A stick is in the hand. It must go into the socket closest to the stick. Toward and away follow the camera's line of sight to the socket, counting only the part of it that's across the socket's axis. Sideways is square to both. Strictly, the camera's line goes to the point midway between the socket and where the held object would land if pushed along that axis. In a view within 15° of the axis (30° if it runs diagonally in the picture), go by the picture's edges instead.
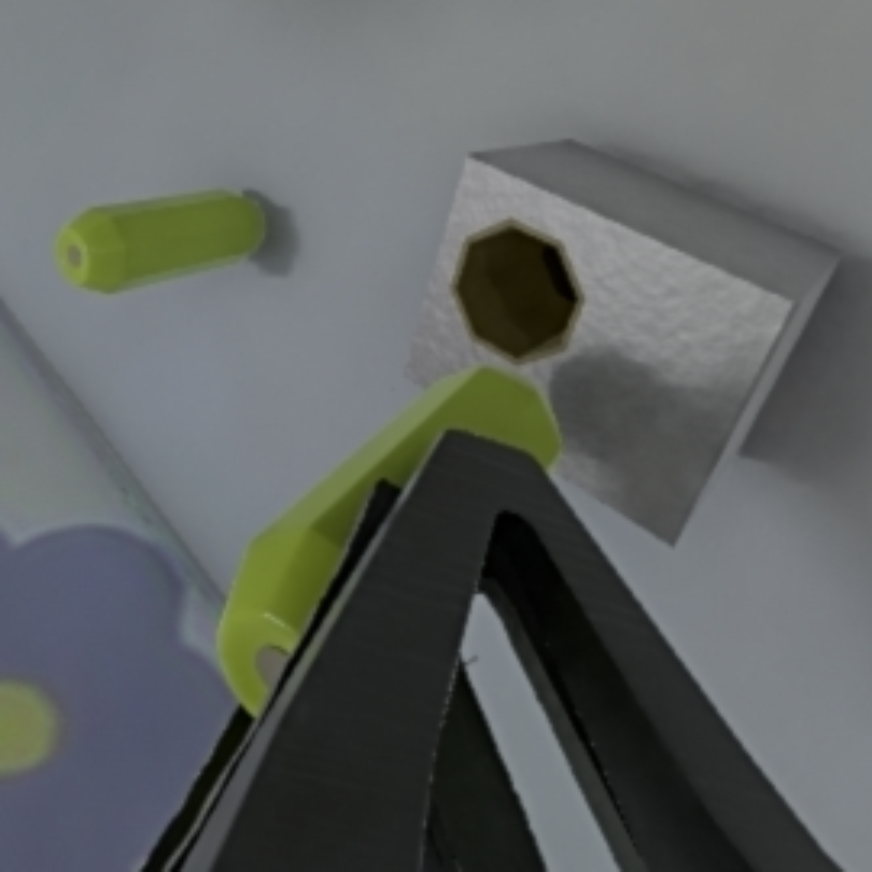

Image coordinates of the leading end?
[509, 413]

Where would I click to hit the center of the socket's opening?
[513, 293]

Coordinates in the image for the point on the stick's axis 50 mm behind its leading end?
[290, 660]

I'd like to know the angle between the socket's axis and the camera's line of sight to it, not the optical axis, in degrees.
31 degrees

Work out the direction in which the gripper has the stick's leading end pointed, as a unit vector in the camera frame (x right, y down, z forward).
[0.48, -0.28, 0.83]

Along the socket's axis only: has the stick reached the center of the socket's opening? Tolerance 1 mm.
no

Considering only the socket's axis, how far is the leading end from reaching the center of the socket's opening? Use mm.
16 mm

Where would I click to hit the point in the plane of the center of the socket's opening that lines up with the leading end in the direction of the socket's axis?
[557, 379]

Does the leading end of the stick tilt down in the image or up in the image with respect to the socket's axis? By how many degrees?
up, 7 degrees

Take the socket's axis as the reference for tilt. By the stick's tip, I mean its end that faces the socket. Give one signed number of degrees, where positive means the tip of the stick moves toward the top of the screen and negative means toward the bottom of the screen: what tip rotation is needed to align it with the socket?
-7

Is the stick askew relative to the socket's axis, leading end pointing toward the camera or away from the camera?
away
